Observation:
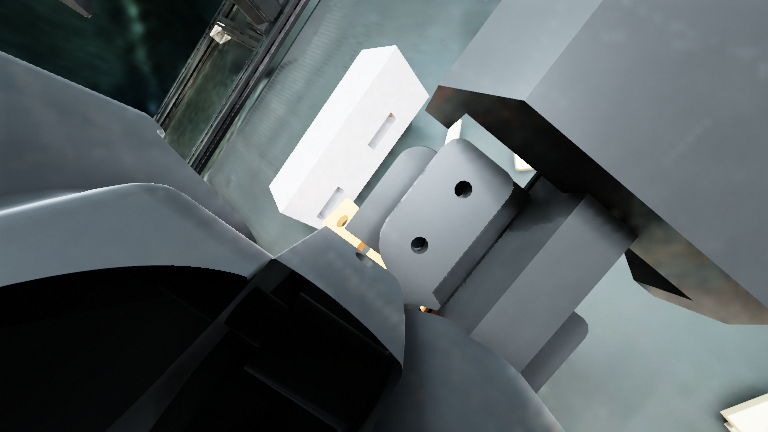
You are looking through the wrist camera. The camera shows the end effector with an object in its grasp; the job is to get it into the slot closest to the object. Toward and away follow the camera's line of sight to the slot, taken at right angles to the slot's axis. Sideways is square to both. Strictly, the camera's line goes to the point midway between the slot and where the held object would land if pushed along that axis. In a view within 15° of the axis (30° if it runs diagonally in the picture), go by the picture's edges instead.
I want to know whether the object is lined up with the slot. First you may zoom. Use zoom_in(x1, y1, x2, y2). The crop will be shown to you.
zoom_in(290, 170, 420, 300)
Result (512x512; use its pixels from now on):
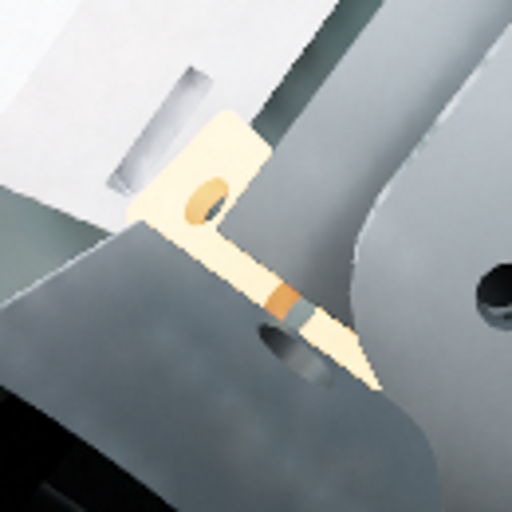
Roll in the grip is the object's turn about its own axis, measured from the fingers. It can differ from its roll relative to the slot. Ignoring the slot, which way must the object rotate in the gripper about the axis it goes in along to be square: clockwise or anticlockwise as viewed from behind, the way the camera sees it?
anticlockwise
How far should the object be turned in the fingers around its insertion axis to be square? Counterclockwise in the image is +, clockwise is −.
9°
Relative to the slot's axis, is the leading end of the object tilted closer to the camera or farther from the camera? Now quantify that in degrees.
0°
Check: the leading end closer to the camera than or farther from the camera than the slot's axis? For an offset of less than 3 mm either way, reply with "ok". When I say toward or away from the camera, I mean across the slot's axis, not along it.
ok
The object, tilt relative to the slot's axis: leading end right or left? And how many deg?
1° right
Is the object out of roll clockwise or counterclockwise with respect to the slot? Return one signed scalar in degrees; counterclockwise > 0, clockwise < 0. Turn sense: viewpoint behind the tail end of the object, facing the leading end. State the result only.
-10
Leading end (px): [184, 164]
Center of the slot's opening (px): [160, 132]
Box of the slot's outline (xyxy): [102, 63, 216, 198]
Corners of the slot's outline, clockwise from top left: [189, 63], [216, 80], [132, 198], [102, 185]
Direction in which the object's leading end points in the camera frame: [-0.50, -0.46, 0.73]
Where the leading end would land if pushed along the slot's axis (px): [159, 134]
